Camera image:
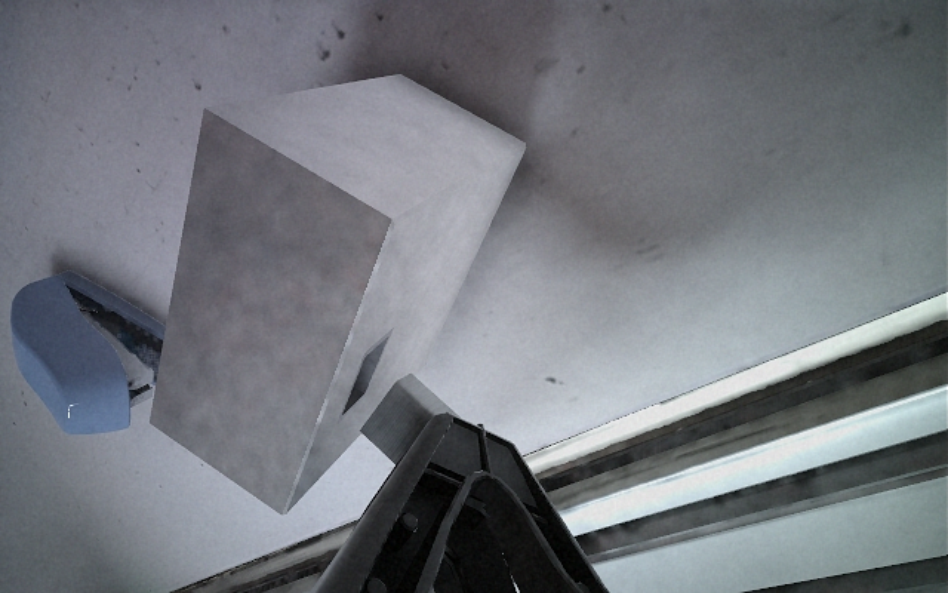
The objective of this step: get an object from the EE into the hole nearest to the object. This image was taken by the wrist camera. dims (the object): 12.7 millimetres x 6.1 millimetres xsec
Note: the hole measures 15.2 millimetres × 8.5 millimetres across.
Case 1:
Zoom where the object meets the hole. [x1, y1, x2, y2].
[270, 290, 460, 480]
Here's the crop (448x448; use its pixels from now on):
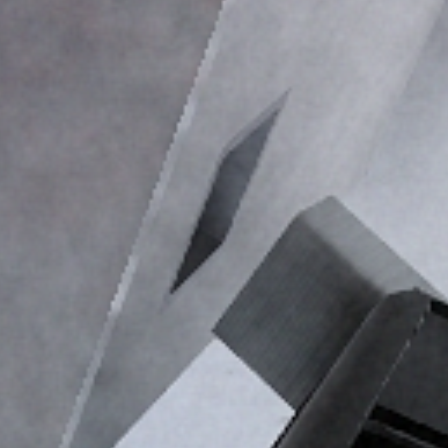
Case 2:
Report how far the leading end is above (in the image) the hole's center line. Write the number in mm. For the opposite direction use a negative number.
-1.9
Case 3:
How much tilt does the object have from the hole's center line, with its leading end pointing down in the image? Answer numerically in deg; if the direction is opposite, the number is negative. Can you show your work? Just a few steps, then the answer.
Leading end at (270, 263)
10 mm back along its center line: (365, 352)
If it were straight, that would be at (379, 334)
The difference has a component of 22.5 px down in the image
At about 13.54 px/mm, that's 22.5 / 13.54 = 1.7 mm
Its tail end leans asin(1.7 / 10) = 10° that way, so its leading end points up in the image
Answer: -10
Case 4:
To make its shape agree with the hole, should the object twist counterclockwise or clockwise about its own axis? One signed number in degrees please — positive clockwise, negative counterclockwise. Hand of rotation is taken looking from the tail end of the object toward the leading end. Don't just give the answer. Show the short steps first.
Across its leading end, its midline runs from (227, 321) to (314, 203)
Matched to the hole, that would run from (238, 313) to (303, 210)
So it's rolled about 15° clockwise
Answer: -15
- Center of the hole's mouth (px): (223, 203)
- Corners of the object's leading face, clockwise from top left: (296, 213), (331, 194), (246, 310), (207, 334)
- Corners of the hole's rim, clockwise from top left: (223, 157), (280, 106), (223, 243), (167, 299)
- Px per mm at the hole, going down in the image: 13.1
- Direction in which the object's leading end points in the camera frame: [-0.75, -0.64, 0.19]
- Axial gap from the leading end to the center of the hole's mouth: 5.8 mm
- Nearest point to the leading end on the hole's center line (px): (284, 242)
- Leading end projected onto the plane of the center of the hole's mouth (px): (209, 223)
